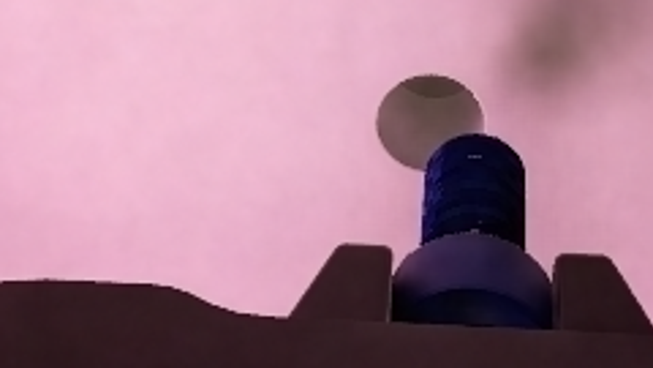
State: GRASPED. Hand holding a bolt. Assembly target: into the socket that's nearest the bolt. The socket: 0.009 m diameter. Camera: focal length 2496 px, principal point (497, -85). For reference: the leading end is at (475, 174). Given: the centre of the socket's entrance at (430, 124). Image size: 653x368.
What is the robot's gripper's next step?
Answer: Move the bolt 3.9 mm left. Then guide it straight in.
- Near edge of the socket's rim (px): (433, 76)
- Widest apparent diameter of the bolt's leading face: 101 px
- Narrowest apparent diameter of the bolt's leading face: 89 px
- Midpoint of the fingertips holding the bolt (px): (453, 302)
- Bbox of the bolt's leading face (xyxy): [424, 129, 525, 219]
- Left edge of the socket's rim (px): (377, 121)
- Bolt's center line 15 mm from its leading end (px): (470, 267)
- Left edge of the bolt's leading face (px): (424, 171)
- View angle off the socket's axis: 26.9 degrees
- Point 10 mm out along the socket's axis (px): (426, 179)
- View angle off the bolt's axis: 28.1 degrees
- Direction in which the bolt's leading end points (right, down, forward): [0.02, -0.38, 0.93]
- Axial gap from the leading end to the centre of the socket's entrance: 8.5 mm
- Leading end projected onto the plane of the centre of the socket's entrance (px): (476, 127)
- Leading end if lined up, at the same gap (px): (427, 171)
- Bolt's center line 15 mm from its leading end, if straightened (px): (472, 267)
